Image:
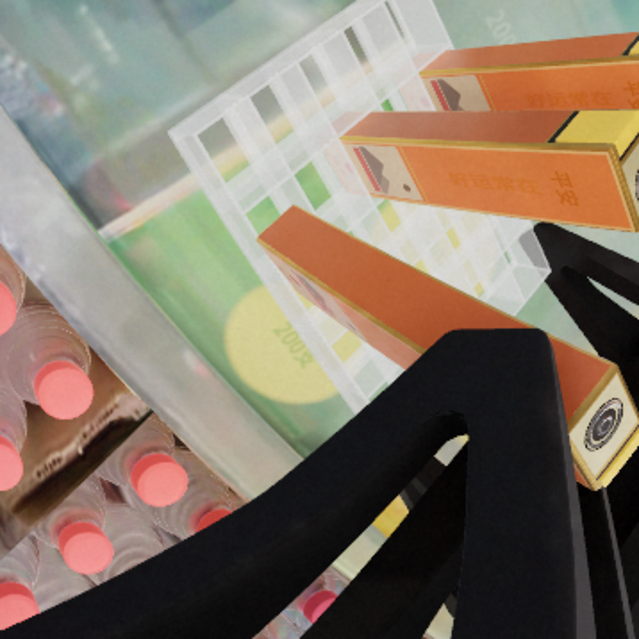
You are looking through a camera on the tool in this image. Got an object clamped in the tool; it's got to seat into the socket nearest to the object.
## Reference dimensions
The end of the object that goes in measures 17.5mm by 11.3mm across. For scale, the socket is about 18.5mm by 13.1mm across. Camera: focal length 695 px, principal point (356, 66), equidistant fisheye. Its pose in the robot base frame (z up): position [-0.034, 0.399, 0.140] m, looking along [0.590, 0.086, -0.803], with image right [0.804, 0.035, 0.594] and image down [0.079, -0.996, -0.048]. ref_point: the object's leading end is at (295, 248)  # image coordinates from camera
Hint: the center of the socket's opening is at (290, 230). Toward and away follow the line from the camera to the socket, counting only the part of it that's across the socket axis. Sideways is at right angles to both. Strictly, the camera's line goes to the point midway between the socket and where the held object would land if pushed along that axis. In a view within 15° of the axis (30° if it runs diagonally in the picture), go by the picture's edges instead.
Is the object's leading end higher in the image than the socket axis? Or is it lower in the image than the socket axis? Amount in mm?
3.4 mm lower

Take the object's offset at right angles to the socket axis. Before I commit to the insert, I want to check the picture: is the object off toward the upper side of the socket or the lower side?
It's off toward the lower side in the picture.

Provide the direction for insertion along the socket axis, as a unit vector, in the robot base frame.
[0.00, 0.00, -1.00]

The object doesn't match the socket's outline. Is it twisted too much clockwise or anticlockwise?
anticlockwise

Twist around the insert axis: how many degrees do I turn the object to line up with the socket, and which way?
6.6°, clockwise

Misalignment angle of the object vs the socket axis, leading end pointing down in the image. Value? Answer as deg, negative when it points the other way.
-8.4

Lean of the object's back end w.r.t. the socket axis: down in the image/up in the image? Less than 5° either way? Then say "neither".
down

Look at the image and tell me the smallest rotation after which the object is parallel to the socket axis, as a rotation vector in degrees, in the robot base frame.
[-8, 3, 0]

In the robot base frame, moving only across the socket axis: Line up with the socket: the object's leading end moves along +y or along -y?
+y

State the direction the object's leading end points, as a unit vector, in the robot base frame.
[0.06, 0.14, -0.99]

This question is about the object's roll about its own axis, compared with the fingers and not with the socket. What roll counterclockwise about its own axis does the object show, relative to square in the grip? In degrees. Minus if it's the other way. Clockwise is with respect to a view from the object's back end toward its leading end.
1.3

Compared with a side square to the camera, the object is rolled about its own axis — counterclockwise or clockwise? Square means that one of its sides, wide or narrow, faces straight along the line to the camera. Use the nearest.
clockwise

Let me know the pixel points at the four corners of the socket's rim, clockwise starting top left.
(245, 214), (291, 177), (331, 244), (288, 281)

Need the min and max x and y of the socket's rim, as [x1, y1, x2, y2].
[245, 177, 331, 281]

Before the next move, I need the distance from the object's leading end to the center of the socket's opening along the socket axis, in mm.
3.0

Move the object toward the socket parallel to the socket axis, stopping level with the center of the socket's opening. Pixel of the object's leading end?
(288, 246)

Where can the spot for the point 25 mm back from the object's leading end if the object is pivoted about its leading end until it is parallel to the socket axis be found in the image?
(368, 271)
